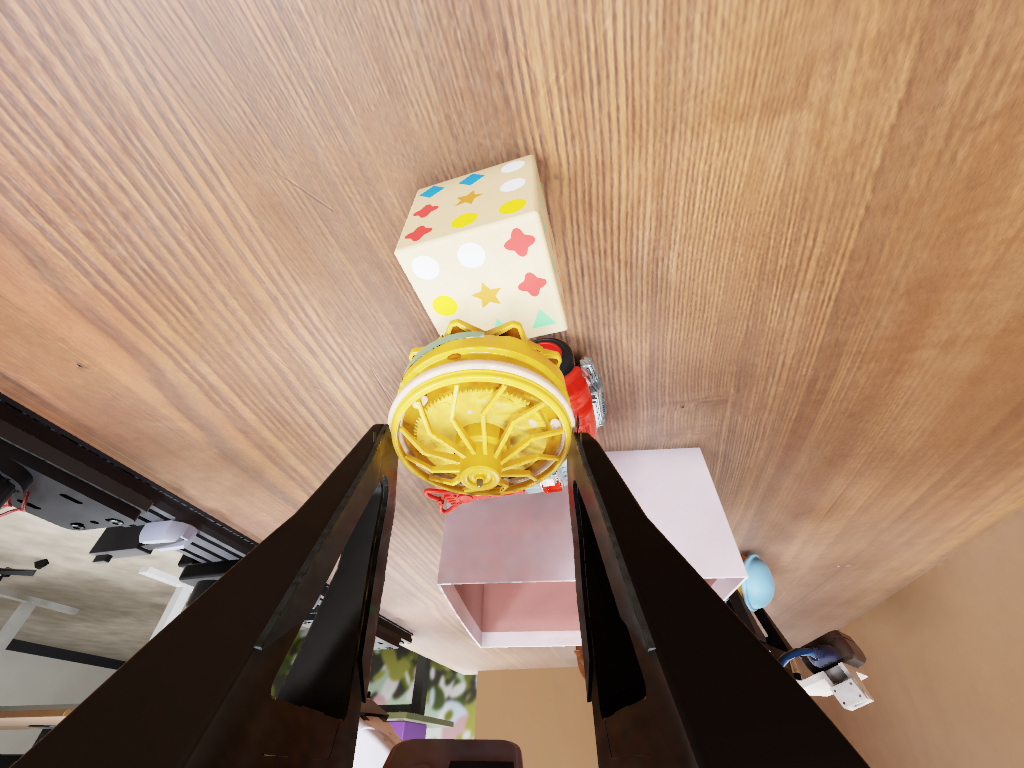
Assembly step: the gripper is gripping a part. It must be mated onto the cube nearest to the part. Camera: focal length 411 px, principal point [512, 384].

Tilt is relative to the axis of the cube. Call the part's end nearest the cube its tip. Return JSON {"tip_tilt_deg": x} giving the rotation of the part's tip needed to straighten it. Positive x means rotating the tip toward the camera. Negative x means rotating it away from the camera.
{"tip_tilt_deg": 6.5}
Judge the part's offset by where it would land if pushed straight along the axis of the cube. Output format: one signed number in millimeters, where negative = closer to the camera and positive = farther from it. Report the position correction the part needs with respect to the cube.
-8.2
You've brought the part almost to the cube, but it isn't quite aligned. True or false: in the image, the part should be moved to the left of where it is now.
True
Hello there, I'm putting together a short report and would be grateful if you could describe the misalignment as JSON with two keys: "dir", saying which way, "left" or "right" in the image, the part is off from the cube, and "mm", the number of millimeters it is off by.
{"dir": "right", "mm": 1.2}
